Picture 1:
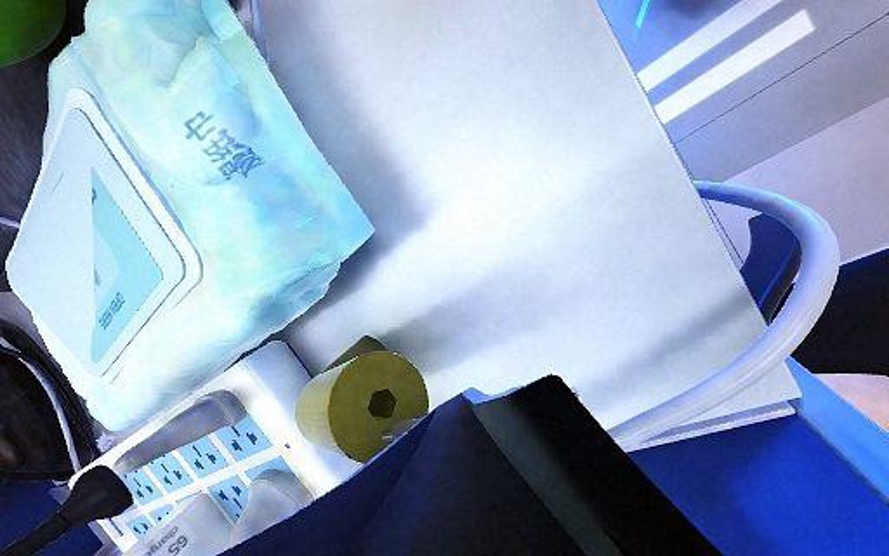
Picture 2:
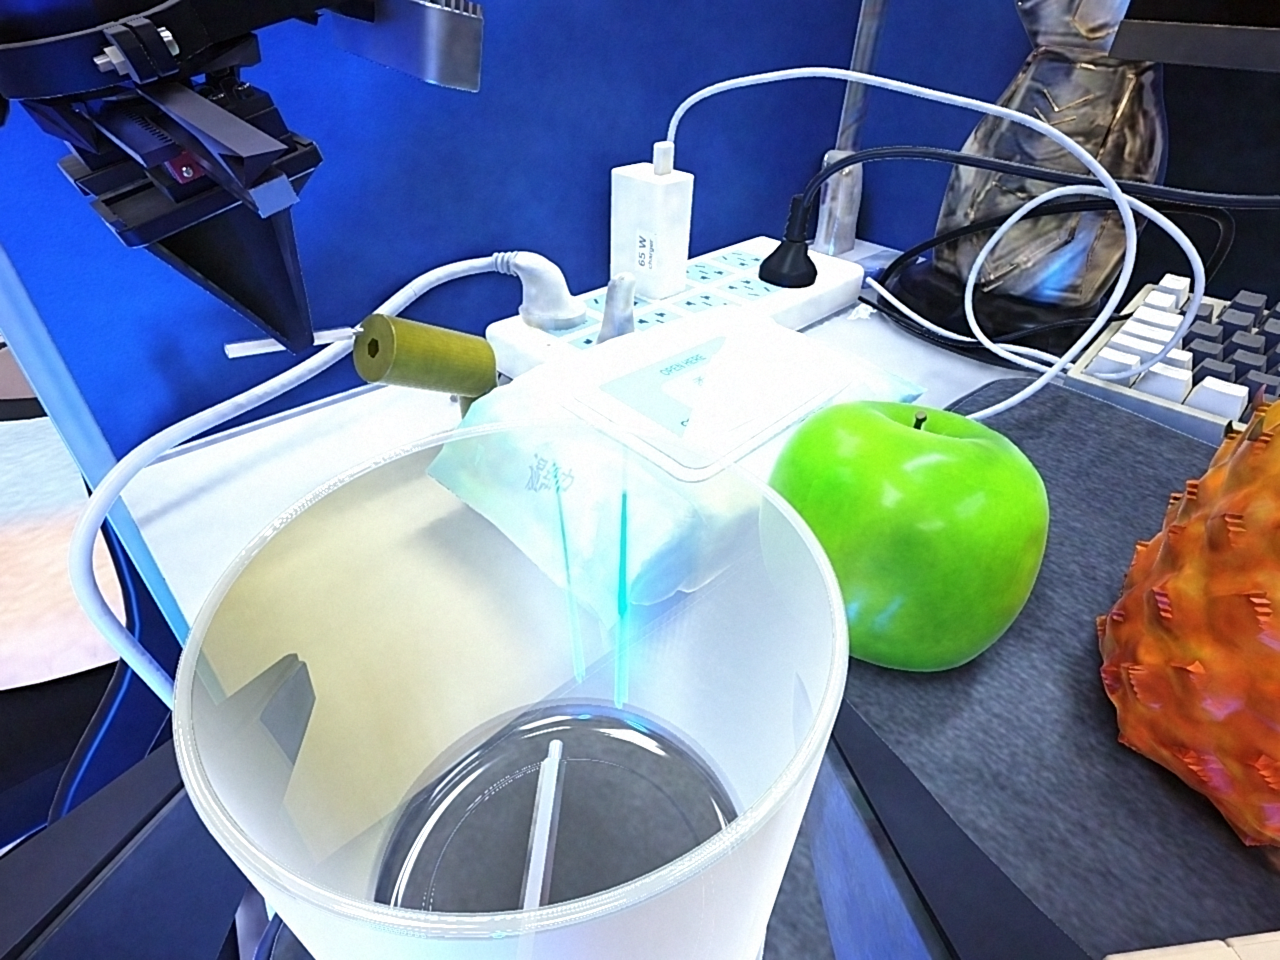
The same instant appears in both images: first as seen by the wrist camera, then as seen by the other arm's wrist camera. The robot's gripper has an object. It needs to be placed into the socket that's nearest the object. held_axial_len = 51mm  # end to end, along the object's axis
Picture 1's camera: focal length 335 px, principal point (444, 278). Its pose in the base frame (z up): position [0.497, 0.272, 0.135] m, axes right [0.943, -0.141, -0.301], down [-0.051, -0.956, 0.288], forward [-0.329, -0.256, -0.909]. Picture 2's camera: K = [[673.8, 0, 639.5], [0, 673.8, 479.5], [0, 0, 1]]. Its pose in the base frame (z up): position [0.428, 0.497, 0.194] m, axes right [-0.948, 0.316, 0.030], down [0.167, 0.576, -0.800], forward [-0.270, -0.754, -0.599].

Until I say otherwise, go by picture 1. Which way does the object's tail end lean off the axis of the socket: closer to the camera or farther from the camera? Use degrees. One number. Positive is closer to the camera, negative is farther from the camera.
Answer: -22
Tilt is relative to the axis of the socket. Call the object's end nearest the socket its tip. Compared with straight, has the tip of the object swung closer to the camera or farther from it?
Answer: closer
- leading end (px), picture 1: (385, 435)
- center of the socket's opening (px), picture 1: (382, 404)
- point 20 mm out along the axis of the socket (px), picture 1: (413, 402)
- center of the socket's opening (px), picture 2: (373, 347)
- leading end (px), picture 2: (362, 330)
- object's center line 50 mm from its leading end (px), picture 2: (228, 350)
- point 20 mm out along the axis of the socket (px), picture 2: (327, 339)
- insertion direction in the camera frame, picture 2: [0.56, 0.00, 0.83]
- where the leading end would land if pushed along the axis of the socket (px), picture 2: (368, 332)
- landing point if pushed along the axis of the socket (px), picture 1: (381, 435)
